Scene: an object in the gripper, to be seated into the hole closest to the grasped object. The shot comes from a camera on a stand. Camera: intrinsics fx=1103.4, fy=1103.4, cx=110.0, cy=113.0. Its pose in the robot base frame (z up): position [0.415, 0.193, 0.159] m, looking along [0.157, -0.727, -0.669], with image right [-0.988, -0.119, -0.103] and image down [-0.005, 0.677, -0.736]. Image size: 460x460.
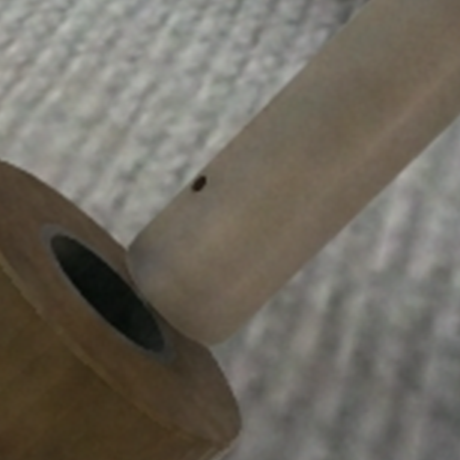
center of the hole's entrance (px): (107, 291)
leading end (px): (165, 304)
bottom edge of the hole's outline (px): (163, 349)
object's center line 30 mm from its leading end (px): (355, 115)
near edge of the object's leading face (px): (154, 316)
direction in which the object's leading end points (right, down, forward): [-0.69, 0.71, 0.15]
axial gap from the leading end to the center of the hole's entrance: 2.2 mm
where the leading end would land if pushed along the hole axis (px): (152, 317)
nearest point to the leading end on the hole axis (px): (121, 277)

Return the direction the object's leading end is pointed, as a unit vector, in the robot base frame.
[0.70, 0.46, -0.55]

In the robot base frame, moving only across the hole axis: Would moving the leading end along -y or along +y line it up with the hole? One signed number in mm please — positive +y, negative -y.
1.9

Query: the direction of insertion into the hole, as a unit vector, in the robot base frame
[0.70, 0.45, -0.55]

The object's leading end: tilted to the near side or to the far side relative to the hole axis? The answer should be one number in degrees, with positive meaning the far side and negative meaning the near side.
0

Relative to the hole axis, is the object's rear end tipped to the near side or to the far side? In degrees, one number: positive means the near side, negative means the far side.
0

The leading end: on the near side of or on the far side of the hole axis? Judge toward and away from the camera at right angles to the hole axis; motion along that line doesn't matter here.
far side
